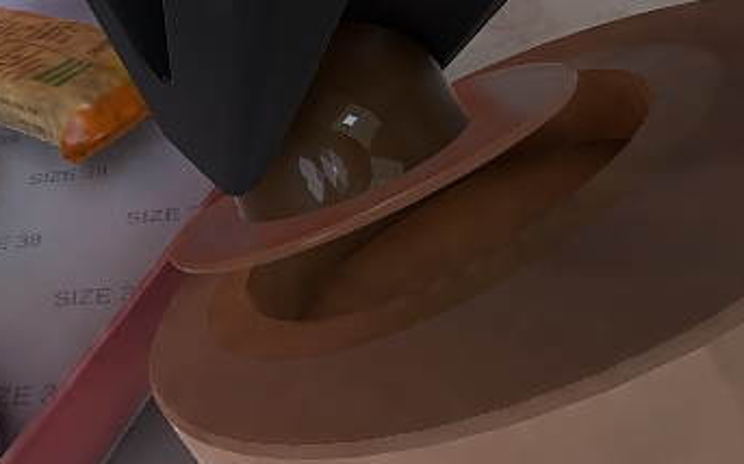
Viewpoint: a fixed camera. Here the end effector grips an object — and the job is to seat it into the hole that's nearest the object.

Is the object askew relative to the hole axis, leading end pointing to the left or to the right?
left
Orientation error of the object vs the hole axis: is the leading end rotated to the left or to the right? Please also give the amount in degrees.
6° left
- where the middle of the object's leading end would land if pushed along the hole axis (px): [387, 217]
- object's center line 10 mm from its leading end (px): [319, 92]
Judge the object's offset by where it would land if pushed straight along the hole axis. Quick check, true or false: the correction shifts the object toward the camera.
False
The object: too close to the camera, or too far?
Too close
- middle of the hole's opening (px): [421, 186]
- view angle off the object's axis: 76°
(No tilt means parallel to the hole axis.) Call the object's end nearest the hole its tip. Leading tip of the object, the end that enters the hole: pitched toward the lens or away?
Toward the lens
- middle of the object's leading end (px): [355, 166]
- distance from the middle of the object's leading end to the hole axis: 6.5 mm
